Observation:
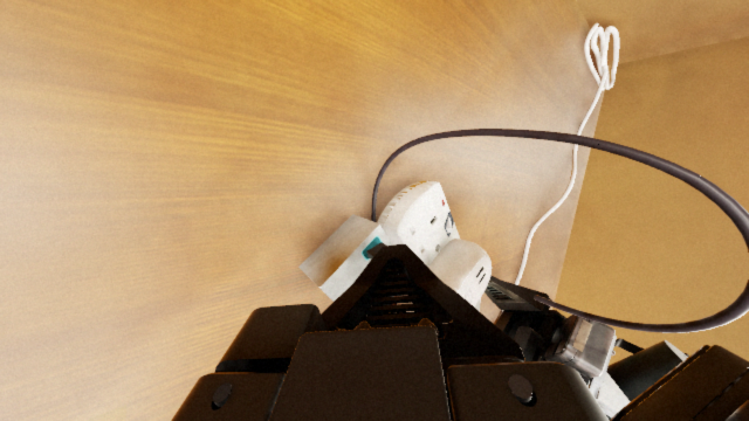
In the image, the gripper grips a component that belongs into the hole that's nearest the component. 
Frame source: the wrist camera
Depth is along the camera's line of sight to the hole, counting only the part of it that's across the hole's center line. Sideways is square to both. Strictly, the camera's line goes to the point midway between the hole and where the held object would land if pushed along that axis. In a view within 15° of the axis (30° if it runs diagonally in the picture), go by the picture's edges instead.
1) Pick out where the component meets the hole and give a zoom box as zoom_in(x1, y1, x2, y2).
zoom_in(300, 200, 420, 320)
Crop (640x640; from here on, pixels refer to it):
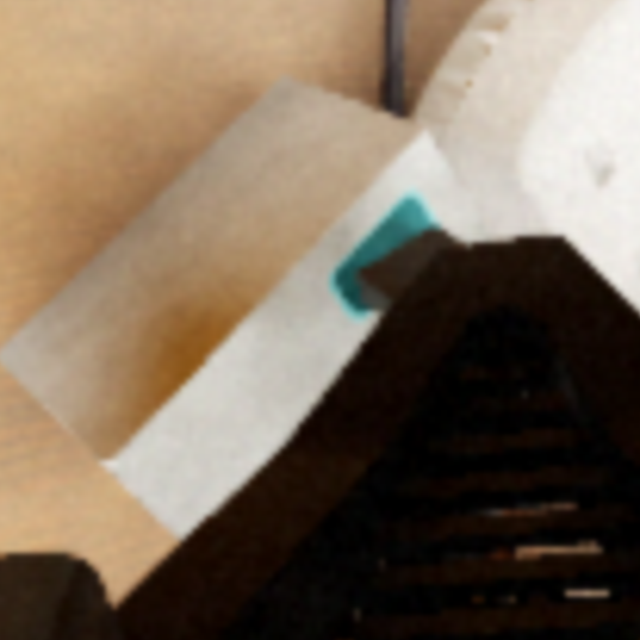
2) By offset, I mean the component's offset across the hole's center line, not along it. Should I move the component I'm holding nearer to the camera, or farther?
I should move it farther.
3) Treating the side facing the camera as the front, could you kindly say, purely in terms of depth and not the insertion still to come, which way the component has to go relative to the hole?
Toward the back
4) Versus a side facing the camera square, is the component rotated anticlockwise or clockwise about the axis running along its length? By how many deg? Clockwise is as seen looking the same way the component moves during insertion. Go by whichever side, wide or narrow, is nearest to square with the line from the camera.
clockwise, 32 degrees
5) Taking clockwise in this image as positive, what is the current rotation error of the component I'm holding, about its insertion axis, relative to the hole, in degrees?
+16°
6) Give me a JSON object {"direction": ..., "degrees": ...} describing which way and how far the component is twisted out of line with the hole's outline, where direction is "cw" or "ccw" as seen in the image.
{"direction": "cw", "degrees": 16}
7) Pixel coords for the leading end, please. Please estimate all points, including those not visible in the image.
(399,262)
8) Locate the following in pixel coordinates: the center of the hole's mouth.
(386,254)
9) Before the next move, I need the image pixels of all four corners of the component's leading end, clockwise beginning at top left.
(354,272), (435,223), (442,253), (362,303)
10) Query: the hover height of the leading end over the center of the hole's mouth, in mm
4.9 mm
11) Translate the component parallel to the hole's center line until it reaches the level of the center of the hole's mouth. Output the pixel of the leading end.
(374,249)
